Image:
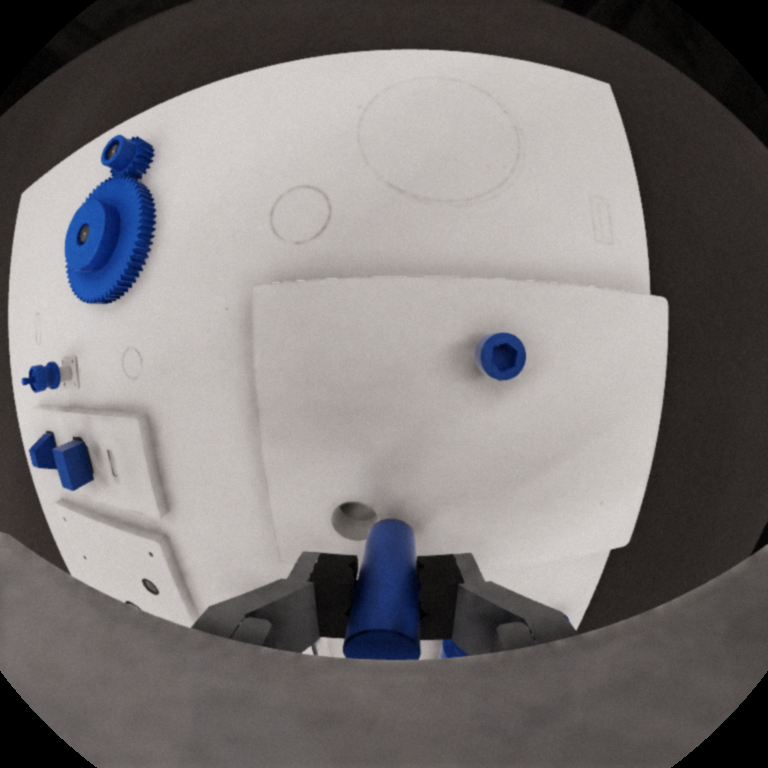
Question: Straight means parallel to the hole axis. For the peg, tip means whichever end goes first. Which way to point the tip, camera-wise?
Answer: Toward the camera.

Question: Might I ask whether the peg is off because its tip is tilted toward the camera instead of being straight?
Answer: No

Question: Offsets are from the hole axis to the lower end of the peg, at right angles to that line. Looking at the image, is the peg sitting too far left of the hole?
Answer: No

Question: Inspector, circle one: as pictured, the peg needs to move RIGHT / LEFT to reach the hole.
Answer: Left
